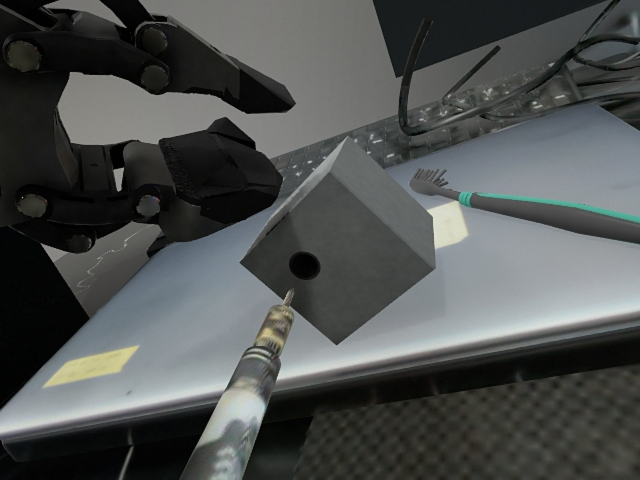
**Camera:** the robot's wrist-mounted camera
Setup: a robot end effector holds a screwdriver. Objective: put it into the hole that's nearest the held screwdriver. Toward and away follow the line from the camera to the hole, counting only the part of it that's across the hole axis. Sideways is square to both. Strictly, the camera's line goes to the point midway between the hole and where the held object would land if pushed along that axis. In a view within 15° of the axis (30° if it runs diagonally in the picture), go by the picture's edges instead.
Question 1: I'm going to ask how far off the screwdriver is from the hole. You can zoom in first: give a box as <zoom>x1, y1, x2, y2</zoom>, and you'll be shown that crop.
<zoom>220, 220, 360, 360</zoom>
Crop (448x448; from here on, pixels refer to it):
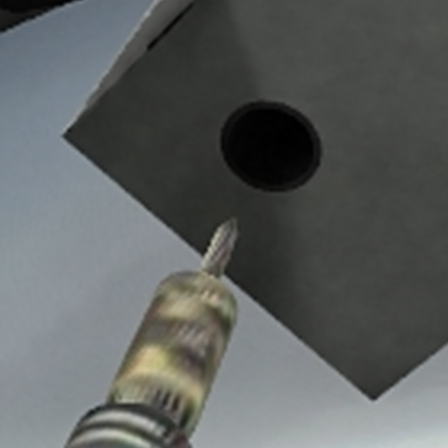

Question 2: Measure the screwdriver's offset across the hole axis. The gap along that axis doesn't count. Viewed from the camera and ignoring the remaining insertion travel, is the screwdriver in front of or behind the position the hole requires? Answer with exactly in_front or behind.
behind

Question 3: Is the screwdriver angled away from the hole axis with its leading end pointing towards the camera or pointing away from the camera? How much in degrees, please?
towards, 1°
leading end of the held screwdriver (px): [234, 217]
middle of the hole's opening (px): [270, 146]
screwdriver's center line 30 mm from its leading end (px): [170, 366]
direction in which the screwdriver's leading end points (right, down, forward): [0.18, -0.46, 0.87]
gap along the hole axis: 3.9 mm
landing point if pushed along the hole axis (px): [241, 201]
